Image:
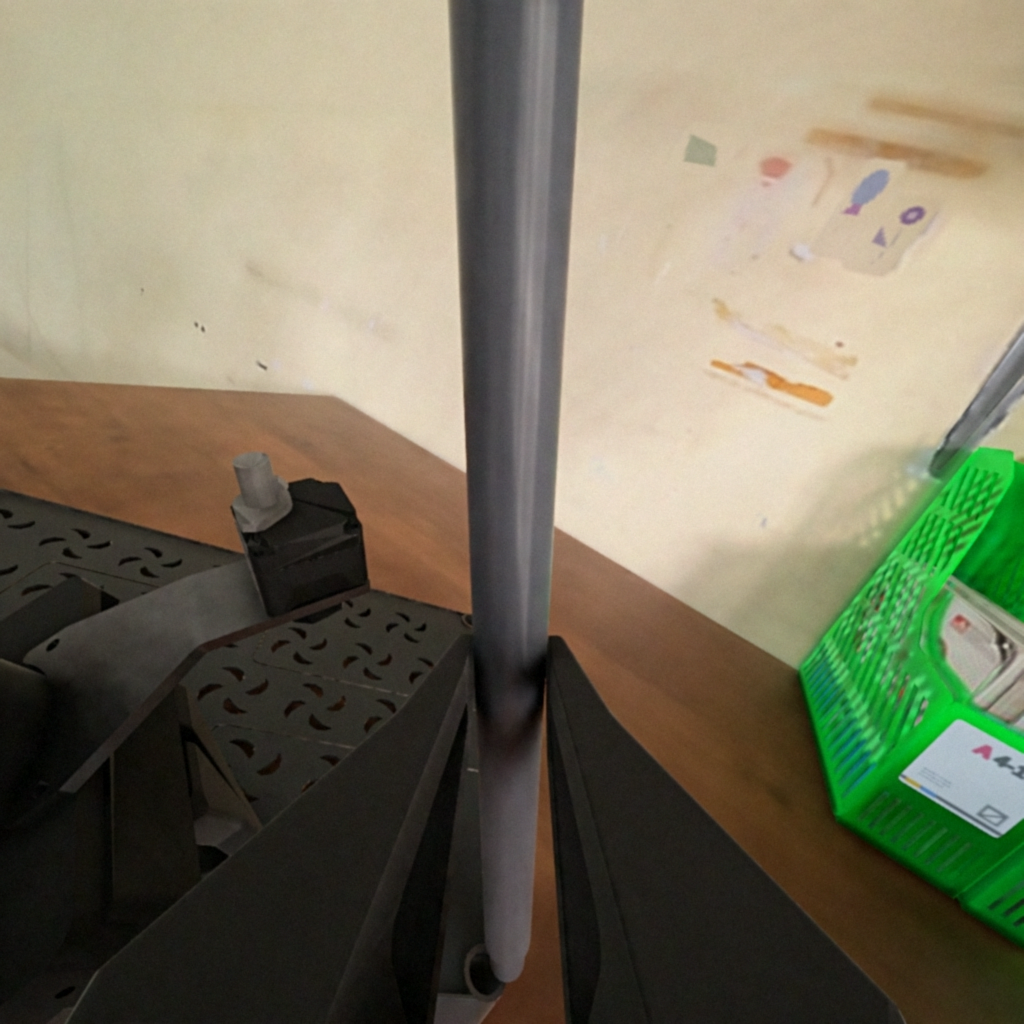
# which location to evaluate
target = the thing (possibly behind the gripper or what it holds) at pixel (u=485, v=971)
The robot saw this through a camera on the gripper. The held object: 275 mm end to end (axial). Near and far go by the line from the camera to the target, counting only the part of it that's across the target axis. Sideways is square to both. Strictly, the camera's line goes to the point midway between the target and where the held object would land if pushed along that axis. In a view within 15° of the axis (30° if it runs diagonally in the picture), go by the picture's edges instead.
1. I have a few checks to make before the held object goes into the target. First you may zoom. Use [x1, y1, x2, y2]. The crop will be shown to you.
[460, 844, 640, 1024]
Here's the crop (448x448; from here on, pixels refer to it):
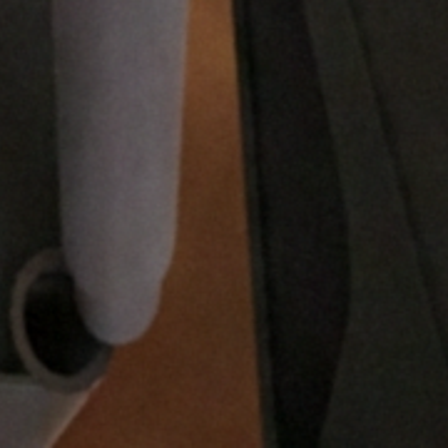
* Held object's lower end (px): (117, 287)
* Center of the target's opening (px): (64, 317)
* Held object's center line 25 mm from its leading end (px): (118, 207)
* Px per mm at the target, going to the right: 8.1
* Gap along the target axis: 5 mm
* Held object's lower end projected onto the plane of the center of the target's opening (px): (104, 305)
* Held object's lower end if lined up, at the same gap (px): (77, 299)
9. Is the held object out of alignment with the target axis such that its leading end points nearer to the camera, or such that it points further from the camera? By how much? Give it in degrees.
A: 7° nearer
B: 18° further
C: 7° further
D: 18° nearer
B
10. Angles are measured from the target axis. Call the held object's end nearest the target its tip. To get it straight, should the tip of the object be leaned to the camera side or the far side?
Lean it 18° to the camera side.
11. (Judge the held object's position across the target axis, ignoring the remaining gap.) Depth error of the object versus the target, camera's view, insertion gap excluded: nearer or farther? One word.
farther
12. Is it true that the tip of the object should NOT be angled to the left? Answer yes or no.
no
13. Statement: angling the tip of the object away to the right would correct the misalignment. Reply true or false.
false
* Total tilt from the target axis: 22°
